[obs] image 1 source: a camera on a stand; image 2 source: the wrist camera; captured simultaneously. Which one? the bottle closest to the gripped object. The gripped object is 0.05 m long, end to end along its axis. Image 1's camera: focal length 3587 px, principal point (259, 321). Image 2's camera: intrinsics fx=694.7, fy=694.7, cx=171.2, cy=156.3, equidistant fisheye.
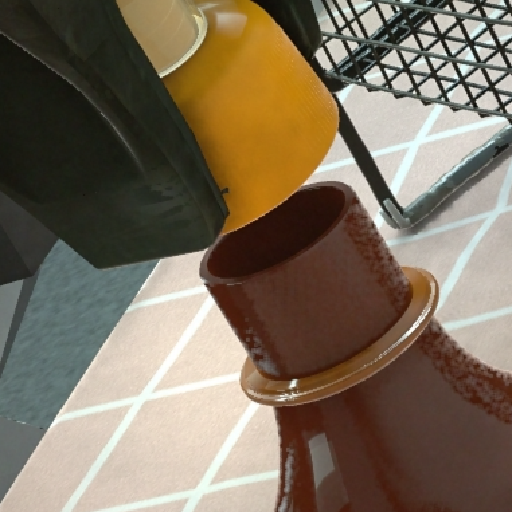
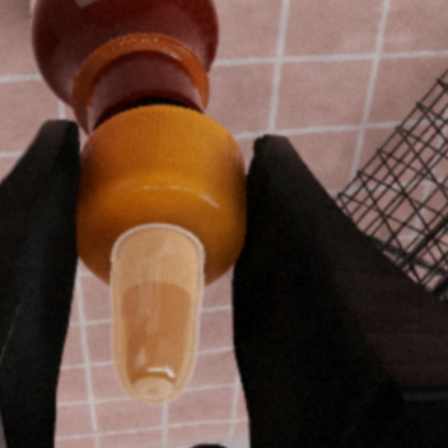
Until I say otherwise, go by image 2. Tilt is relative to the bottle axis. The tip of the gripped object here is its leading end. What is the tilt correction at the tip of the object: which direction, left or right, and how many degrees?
Left, 9°

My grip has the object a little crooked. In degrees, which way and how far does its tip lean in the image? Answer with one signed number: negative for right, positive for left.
-9°
